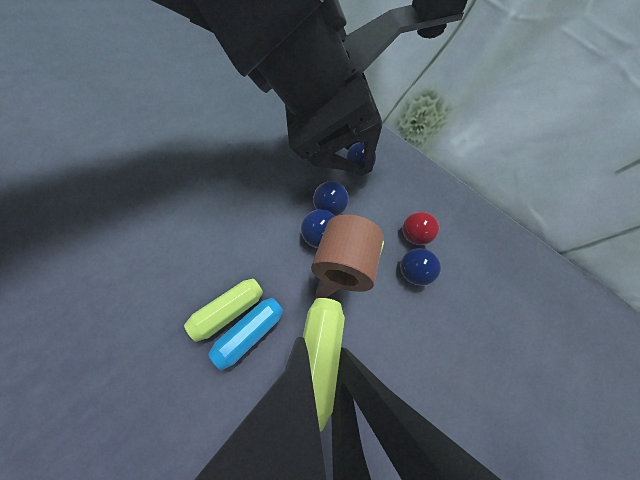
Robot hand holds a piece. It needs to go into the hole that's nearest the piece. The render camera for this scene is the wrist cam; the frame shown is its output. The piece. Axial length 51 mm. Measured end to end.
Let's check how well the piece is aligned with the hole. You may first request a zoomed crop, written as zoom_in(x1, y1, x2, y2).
zoom_in(250, 250, 450, 450)
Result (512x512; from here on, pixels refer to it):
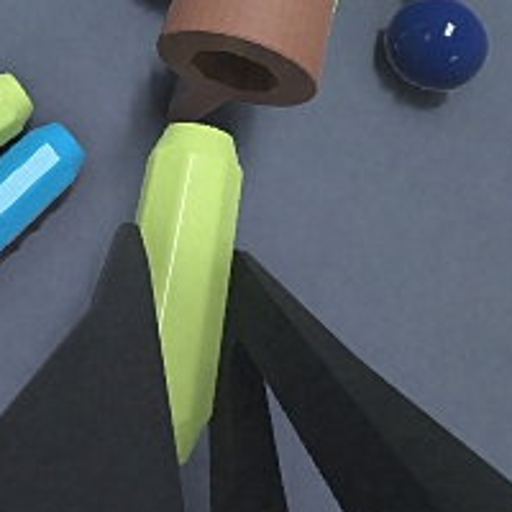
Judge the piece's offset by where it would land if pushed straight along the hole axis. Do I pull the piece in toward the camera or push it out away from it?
Push it out away from the camera, 3 mm.
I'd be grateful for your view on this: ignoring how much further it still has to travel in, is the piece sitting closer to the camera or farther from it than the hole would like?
closer
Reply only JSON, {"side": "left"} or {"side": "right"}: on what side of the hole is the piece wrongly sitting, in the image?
{"side": "left"}
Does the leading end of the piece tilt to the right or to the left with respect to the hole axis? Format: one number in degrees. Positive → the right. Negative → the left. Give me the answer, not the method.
-7
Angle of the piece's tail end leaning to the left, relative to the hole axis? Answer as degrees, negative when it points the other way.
-7
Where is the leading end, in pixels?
(200, 132)
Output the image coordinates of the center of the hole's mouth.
(233, 72)
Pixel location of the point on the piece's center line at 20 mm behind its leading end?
(182, 237)
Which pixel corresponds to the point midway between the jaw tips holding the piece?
(175, 264)
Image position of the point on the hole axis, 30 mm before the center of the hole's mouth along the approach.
(195, 208)
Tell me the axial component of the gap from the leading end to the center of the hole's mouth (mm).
16 mm
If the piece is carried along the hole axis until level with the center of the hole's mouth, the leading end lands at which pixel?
(221, 63)
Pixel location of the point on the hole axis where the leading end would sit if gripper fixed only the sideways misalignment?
(214, 140)
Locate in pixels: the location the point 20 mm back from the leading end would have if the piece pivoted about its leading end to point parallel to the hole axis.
(170, 233)
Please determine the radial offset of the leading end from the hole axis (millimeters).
4 mm
